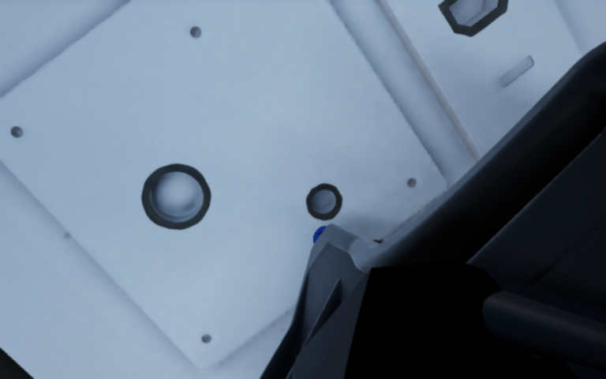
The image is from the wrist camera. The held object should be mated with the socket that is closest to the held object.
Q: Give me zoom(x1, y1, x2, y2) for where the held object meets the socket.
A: zoom(270, 140, 410, 280)
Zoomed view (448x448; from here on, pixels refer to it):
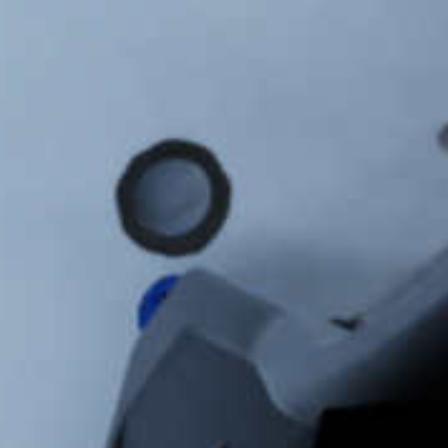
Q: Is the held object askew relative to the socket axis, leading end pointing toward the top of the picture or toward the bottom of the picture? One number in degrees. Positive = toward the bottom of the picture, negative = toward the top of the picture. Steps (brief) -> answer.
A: Leading end at (175, 313)
10 mm back along its center line: (202, 333)
If it were straight, that would be at (198, 346)
The difference has a component of 12.5 px toward the top of the picture
At about 10.03 px/mm, that's 12.5 / 10.03 = 1.2 mm
Its back end leans asin(1.2 / 10) = 7° that way, so its leading end points toward the bottom of the picture
=> 7
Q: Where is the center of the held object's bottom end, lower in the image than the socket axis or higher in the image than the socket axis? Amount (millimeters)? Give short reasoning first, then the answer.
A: Leading end at (175, 313), socket at (173, 199)
Gap along the axis ≈ 13.0 mm
Pushed straight in, it lands at (149, 276)
Its miss has a component of 76.5 px toward the bottom of the picture
Scale that way ≈ 8.95 px/mm
Offset = 76.5 / 8.95 = 8.5 mm
=> lower, 8.5 mm
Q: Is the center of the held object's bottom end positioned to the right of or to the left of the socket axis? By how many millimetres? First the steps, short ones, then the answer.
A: Leading end at (175, 313), socket at (173, 199)
Gap along the axis ≈ 13.0 mm
Pushed straight in, it lands at (149, 276)
Its miss has a component of 23.9 px left
Scale that way ≈ 9.09 px/mm
Offset = 23.9 / 9.09 = 2.6 mm
=> left, 2.6 mm
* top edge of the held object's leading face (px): (174, 272)
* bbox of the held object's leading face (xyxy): [135, 273, 214, 353]
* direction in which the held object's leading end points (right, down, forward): [-0.22, -0.09, 0.97]
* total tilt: 8 degrees
